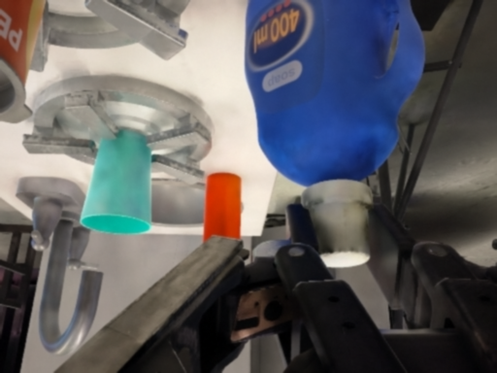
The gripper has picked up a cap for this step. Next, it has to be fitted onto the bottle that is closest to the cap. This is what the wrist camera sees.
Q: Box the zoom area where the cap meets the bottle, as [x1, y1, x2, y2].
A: [260, 120, 400, 260]
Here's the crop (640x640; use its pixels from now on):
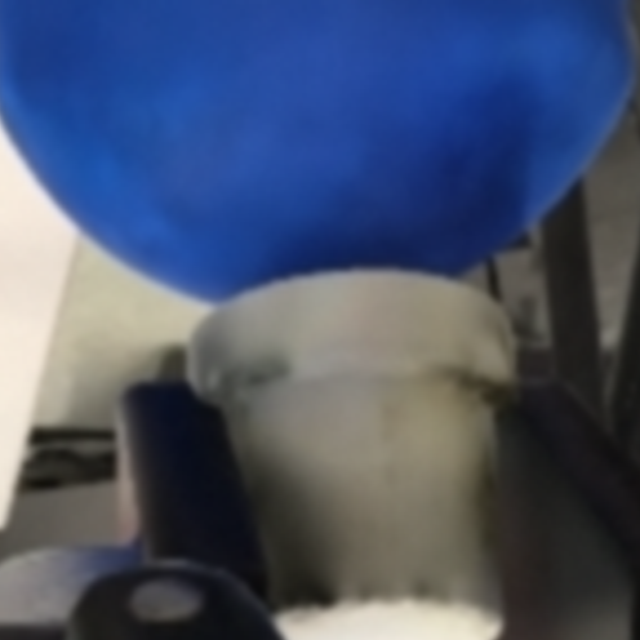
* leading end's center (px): [346, 338]
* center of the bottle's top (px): [338, 294]
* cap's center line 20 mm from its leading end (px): [366, 577]
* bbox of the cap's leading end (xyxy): [186, 267, 508, 400]
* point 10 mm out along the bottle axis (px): [346, 410]
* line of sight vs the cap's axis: 66 degrees
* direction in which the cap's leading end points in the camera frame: [0.01, -0.90, 0.43]
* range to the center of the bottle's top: 17.0 cm
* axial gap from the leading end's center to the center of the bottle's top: 4.5 mm
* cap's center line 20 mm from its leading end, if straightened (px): [362, 583]
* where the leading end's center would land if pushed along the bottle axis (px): [342, 285]

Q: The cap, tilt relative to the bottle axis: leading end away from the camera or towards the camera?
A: away

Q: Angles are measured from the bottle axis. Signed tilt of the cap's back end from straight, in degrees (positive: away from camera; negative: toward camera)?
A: -4°

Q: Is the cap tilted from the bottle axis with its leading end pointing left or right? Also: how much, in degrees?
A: left, 1 degree
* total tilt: 4 degrees
